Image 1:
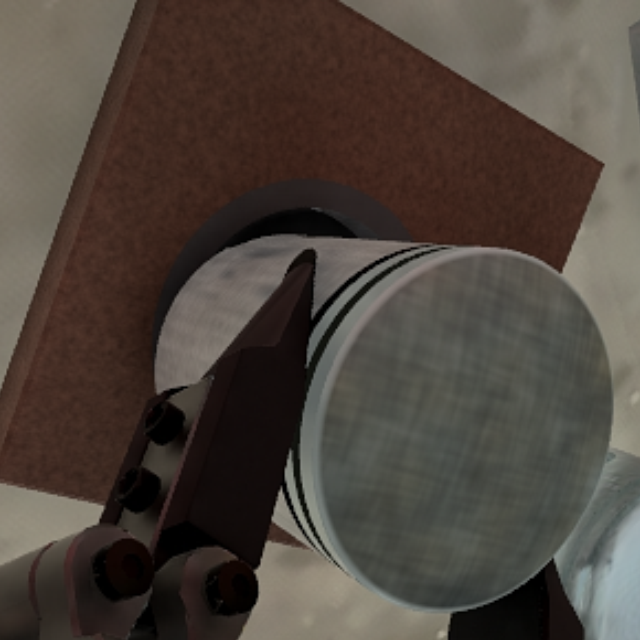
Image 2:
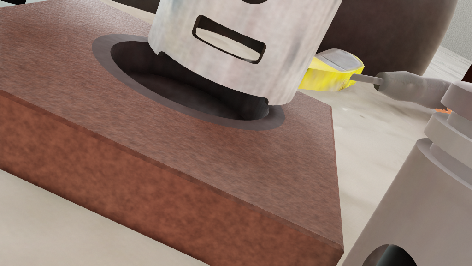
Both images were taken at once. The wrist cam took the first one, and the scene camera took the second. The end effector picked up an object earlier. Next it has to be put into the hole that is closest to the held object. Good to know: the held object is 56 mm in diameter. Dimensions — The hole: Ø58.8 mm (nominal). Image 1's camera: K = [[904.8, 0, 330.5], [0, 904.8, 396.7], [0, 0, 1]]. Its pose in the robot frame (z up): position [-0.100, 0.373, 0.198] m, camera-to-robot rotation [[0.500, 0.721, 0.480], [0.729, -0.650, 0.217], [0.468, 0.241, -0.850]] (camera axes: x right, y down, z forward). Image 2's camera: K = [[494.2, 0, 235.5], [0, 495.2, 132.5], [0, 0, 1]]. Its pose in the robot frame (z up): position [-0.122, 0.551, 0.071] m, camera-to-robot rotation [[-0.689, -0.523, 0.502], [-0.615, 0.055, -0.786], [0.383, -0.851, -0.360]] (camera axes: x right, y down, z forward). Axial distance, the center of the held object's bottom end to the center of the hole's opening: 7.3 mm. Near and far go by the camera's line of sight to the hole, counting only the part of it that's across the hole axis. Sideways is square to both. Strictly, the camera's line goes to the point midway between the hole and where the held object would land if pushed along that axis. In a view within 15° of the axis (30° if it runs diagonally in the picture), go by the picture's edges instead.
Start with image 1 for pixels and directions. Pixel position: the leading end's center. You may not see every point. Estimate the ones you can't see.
(280, 366)

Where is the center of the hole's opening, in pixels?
(304, 340)

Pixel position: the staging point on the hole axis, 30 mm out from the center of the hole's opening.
(372, 369)

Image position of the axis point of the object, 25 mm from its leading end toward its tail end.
(337, 386)

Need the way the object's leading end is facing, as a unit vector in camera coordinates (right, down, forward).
[-0.48, -0.18, 0.86]

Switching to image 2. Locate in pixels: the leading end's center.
(222, 63)

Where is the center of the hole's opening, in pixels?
(192, 77)

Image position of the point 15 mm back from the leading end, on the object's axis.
(239, 25)

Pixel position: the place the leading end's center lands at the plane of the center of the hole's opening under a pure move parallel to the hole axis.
(215, 81)

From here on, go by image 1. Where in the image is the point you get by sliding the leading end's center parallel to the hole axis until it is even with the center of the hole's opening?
(267, 359)

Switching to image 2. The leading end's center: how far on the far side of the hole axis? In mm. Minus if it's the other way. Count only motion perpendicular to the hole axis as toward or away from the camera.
5.9

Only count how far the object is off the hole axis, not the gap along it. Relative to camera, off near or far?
Far

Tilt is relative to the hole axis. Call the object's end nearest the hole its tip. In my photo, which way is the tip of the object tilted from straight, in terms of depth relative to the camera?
Away from the camera

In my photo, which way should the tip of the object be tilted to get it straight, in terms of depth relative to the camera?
Toward the camera

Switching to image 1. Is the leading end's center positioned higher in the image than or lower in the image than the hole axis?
Lower

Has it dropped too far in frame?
Yes
